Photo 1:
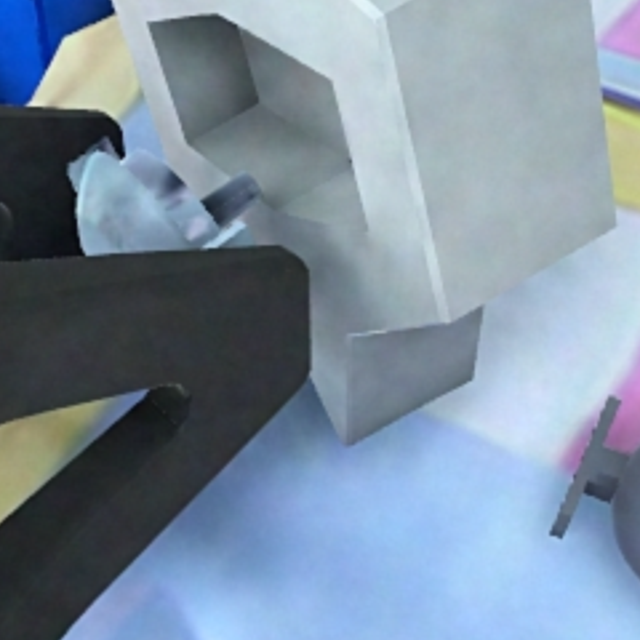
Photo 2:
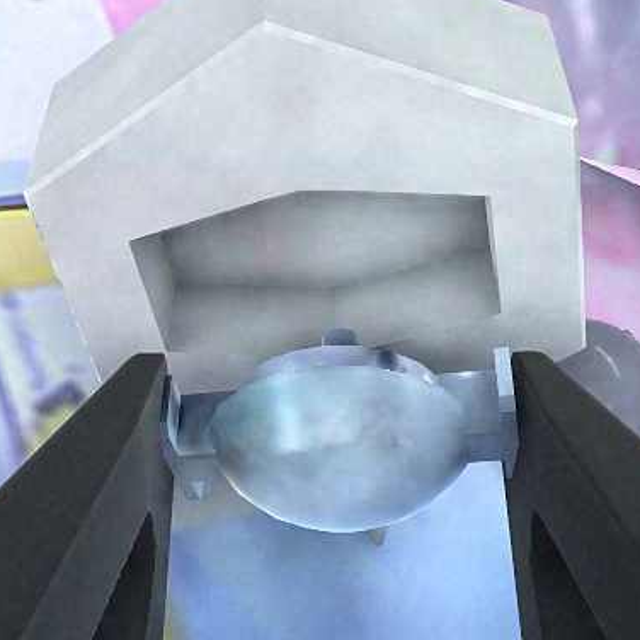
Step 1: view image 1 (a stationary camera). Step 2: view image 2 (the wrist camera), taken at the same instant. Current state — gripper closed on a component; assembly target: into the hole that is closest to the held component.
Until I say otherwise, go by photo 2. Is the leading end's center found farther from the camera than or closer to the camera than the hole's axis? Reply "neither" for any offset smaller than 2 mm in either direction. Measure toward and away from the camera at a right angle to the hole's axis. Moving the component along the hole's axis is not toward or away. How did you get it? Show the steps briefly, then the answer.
Photo 2: leading end at (340, 338), hole at (319, 278)
Photo 1: leading end at (252, 184), hole at (247, 117)
Let g be the gap along the axis, d the offset away from photo 2's camera, and s the offset to the right in photo 2
s ≈ 1.9 mm
In photo 2 it looks 5.9 mm out along the axis: 0.7 g + 0.72 d - 0.01 s = 5.9
In photo 1 it looks 6.3 mm across the axis (down is positive): 0.82 d + 0.57 s = 6.3
Solving: g = 1.9 mm, d = 6.4 mm
Answer: Farther
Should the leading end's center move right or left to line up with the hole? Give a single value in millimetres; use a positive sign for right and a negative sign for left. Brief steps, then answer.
Leading end at (340, 338), hole at (319, 278)
Gap along the axis ≈ 2.0 mm
Pushed straight in, it lands at (340, 323)
Its miss has a component of 19.6 px right
Scale that way ≈ 10.18 px/mm
Offset = 19.6 / 10.18 = 1.9 mm
Answer: -1.9
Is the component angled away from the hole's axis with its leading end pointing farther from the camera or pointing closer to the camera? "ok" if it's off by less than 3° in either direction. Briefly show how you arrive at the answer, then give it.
If it were straight, the component would be seen about 47° from end-on
It's seen about 56° from end-on
Its rear end leans 56 - 47 = 9° farther from the camera, so its leading end points closer to the camera
Answer: Closer
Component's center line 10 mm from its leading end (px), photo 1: (172, 243)
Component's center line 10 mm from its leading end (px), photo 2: (341, 428)
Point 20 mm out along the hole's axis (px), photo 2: (321, 445)
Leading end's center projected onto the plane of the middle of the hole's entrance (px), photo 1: (269, 175)
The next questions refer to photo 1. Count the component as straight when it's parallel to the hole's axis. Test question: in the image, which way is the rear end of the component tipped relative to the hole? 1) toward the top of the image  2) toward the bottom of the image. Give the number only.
2
